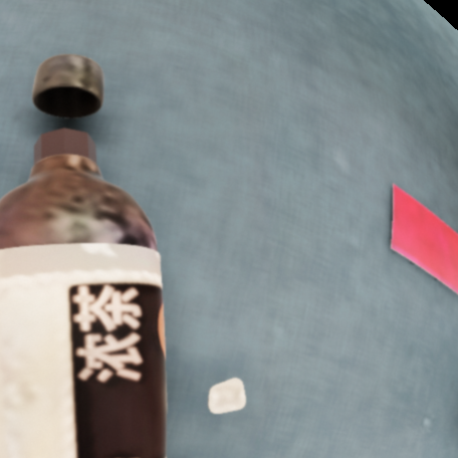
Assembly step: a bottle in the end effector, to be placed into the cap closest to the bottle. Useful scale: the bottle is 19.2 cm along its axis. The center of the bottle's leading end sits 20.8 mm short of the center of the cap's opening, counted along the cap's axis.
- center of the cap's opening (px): (67, 102)
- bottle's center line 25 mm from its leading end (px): (66, 199)
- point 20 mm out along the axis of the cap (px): (63, 143)
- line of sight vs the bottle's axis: 56 degrees
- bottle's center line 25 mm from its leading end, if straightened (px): (59, 202)
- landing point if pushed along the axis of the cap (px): (68, 102)
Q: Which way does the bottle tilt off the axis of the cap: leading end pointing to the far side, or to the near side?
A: far side
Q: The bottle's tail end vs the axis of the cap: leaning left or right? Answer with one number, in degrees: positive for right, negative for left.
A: 5
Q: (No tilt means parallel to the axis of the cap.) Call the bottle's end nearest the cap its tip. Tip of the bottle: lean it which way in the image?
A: Right
